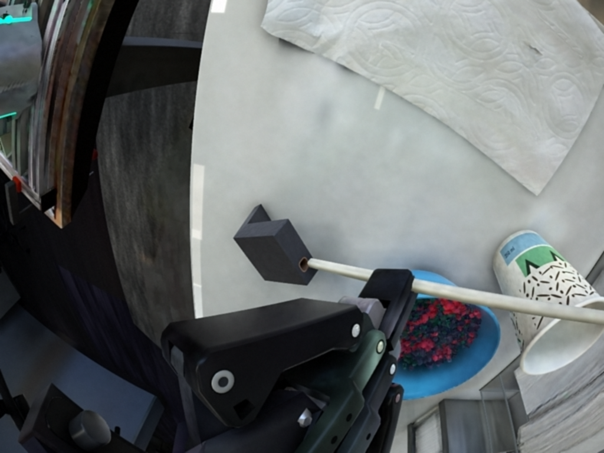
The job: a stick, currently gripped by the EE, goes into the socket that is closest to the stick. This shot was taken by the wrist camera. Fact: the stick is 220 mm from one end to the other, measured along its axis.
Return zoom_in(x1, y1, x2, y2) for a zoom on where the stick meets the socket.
zoom_in(250, 200, 350, 300)
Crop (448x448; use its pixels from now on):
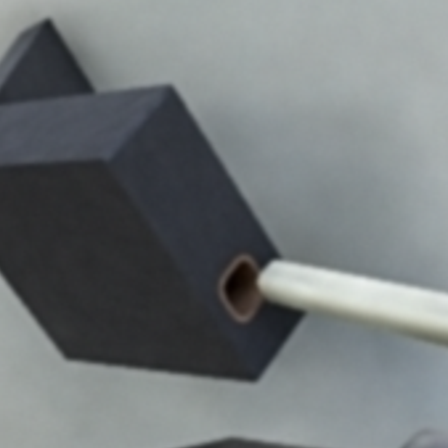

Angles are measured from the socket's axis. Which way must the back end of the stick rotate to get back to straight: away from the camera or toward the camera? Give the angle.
Away from the camera, 9°

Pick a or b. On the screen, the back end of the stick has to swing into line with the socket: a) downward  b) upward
b

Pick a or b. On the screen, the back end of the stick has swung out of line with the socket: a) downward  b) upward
a

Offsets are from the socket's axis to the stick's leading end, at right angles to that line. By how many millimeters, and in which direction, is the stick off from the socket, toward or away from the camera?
3.0 mm away from the camera

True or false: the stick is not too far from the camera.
False
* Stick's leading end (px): (272, 280)
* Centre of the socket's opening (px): (243, 288)
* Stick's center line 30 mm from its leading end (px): (405, 311)
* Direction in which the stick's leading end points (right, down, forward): [-0.57, -0.04, 0.82]
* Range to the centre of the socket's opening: 19.4 cm
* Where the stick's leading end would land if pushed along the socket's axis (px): (257, 280)
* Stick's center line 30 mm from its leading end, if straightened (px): (431, 285)
